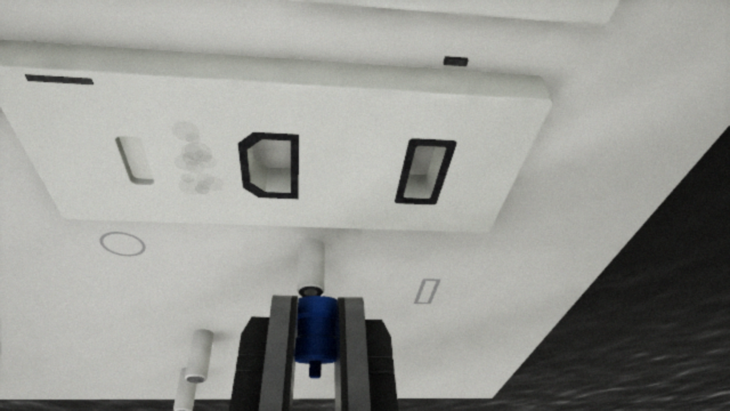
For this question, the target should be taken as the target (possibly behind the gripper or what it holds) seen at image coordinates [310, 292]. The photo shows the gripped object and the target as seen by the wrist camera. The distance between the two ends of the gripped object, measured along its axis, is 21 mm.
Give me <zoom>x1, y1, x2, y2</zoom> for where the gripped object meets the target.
<zoom>220, 250, 380, 410</zoom>
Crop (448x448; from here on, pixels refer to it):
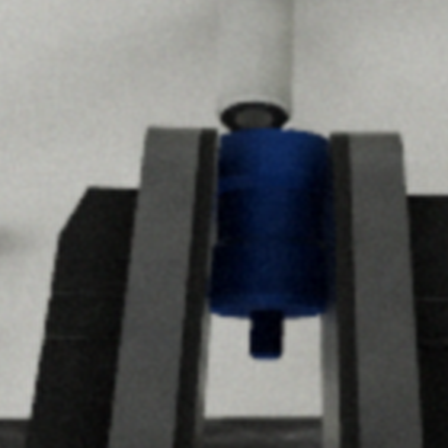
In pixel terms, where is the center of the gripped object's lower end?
(273, 143)
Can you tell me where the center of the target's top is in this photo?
(254, 119)
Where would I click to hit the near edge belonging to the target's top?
(254, 99)
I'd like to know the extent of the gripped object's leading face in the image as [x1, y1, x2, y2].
[210, 127, 334, 158]
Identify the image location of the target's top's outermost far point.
(253, 138)
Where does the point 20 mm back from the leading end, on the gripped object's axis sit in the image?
(266, 352)
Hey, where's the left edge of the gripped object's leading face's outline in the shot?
(210, 142)
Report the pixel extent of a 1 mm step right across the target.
9.7
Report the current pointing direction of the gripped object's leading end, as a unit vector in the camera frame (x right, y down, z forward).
[-0.01, -0.91, 0.42]
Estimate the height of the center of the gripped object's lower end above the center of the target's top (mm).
4.6 mm
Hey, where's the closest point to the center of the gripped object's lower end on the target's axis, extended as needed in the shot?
(252, 159)
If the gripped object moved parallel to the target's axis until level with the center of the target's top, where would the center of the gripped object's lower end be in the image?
(273, 103)
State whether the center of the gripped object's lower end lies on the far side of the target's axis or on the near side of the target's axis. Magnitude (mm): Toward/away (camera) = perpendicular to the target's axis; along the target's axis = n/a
Near side, 3.4 mm
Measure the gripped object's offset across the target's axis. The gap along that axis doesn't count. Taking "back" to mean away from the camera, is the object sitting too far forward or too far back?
too far forward
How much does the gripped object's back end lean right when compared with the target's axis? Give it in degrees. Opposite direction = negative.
-1
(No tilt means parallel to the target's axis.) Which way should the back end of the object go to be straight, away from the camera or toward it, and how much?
Toward the camera, 14 degrees.
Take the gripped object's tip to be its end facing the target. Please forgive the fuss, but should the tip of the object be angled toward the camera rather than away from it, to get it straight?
No
